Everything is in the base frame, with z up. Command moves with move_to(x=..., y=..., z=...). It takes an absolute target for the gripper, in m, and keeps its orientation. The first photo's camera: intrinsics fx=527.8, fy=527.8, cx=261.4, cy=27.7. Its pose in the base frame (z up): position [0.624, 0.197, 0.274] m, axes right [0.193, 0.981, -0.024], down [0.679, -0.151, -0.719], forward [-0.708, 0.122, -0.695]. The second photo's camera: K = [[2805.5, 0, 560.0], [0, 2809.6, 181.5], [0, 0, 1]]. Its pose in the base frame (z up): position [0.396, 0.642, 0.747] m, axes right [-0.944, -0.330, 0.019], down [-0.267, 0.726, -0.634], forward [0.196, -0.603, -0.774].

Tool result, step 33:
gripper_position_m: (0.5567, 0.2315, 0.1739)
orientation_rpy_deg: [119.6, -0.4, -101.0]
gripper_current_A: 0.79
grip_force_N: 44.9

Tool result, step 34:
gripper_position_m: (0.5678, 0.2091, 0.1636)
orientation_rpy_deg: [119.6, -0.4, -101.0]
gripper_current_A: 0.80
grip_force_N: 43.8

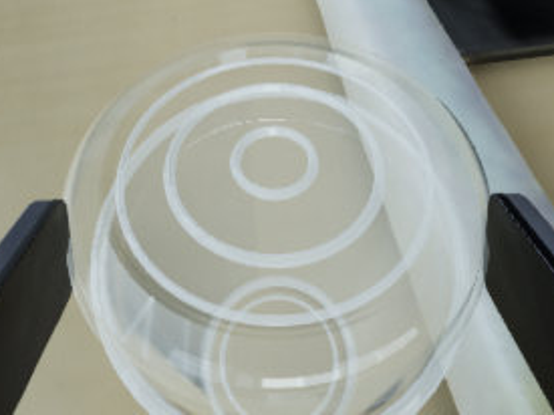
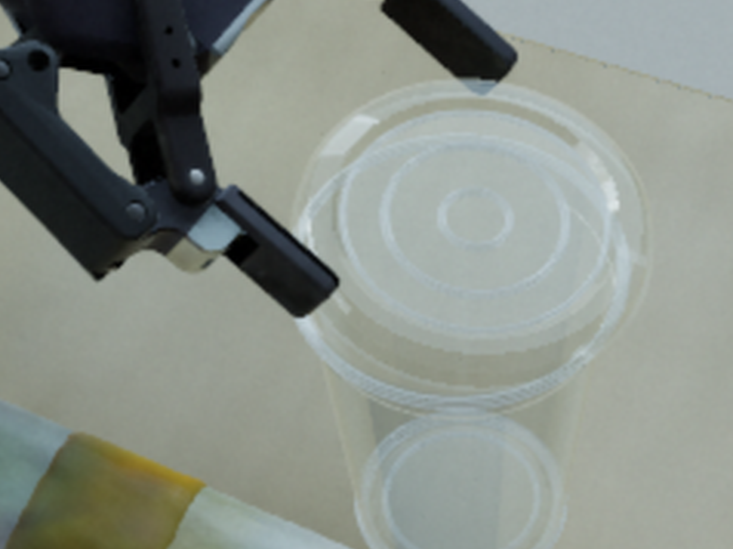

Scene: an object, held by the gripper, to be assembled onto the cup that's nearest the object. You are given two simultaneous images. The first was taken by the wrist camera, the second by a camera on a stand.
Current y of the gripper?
0.2091 m

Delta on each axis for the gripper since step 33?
(0.0111, -0.0224, -0.0103)
